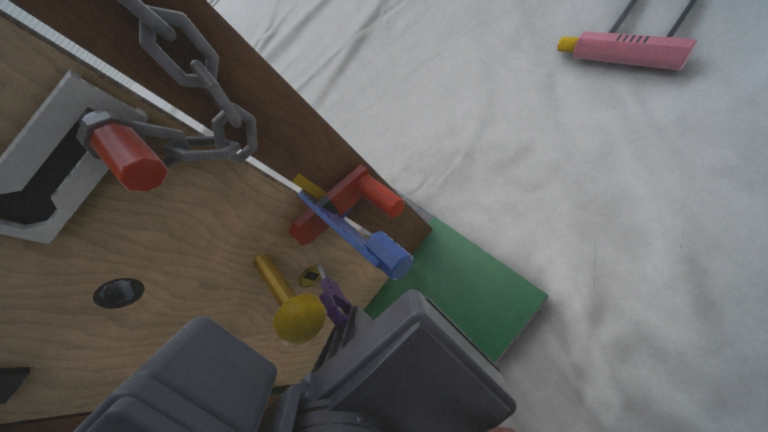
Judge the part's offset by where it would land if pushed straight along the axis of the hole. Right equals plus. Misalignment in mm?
9.1 mm

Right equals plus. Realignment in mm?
-9.1 mm

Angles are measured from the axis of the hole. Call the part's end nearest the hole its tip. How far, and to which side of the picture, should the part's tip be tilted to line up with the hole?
11.8° to the left

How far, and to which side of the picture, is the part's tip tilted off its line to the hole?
11.8° to the right

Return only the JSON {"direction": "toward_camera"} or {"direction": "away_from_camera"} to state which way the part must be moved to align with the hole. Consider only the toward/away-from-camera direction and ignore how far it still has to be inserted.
{"direction": "away_from_camera"}

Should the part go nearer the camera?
No

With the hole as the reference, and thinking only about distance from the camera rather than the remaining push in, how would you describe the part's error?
Closer to the camera than the target
